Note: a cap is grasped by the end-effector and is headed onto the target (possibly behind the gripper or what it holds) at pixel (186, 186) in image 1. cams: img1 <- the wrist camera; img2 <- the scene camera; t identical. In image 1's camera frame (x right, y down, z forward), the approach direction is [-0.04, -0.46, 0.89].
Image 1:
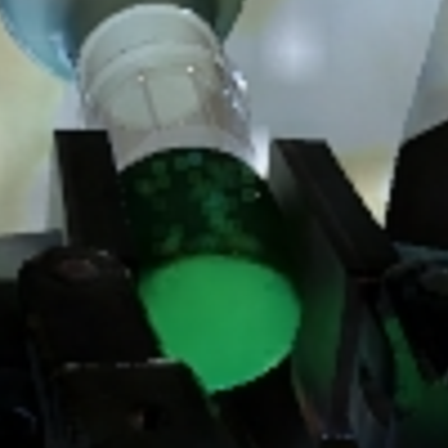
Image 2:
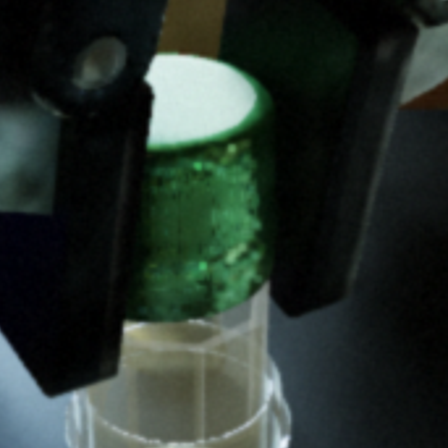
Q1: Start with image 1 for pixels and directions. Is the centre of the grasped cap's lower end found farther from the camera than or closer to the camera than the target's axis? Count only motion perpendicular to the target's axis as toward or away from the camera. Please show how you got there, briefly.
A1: Image 1: leading end at (182, 220), target at (186, 186)
Image 2: leading end at (159, 259), target at (174, 295)
Let g be the gap along the axis, d the offset away from image 1's camera, and s the offset to the right in image 1
s ≈ -1.9 mm
In image 1 it looks 4.2 mm out along the axis: 0.61 g + 0.79 d + 0.01 s = 4.2
In image 2 it looks -1.7 mm across the axis (right is positive): -0.77 d - 0.64 s = -1.7
Solving: g = 2.0 mm, d = 3.8 mm
So: Farther

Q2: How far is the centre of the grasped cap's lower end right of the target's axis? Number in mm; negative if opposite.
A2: -1.9

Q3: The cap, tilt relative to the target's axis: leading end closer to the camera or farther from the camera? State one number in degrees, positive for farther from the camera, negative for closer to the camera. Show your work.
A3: Leading end at (182, 220)
10 mm back along its center line: (194, 270)
If it were straight, that would be at (195, 269)
The difference has a component of 1.2 px farther from the camera
At about 6.06 px/mm, that's 1.2 / 6.06 = 0.2 mm
Its tail end leans asin(0.2 / 10) = 1° that way, so its leading end points closer to the camera
So: -1
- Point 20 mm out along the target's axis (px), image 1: (215, 284)
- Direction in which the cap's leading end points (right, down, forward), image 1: [-0.03, -0.48, 0.88]
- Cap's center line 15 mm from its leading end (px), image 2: (156, 138)
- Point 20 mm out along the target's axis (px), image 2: (172, 134)
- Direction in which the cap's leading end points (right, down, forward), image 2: [0.05, 0.89, 0.46]
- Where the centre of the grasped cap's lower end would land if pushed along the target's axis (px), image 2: (159, 275)
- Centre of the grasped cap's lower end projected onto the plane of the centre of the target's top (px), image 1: (179, 211)
